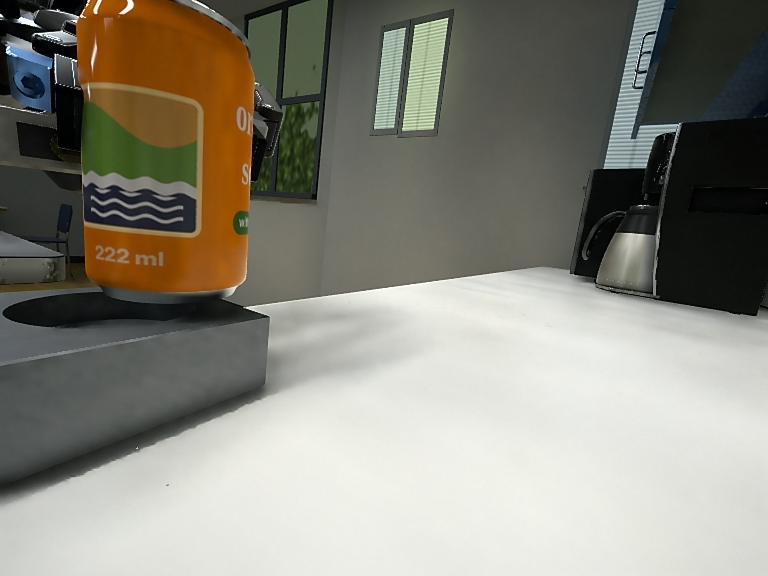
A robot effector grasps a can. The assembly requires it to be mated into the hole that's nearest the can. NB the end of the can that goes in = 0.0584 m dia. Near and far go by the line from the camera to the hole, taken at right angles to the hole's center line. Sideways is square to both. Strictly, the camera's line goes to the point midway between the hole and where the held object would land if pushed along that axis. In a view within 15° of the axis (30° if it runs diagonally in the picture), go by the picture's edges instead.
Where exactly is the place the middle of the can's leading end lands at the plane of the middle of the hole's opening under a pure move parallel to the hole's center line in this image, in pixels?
x=173, y=304
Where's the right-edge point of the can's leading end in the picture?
x=233, y=290
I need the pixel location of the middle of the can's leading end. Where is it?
x=174, y=291
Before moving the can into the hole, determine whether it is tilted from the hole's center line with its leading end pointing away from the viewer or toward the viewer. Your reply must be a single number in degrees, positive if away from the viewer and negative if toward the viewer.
1
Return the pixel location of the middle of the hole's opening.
x=111, y=306
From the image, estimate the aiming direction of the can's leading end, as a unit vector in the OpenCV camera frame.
[-0.11, 0.98, 0.17]
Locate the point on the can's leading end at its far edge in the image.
x=170, y=280
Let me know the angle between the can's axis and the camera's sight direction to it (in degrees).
78°
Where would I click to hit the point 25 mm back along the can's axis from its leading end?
x=174, y=233
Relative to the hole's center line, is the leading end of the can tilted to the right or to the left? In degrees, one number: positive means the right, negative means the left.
1
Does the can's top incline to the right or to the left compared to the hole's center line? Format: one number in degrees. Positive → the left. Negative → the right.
1
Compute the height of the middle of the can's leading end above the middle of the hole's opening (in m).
0.006 m
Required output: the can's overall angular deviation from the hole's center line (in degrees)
1°
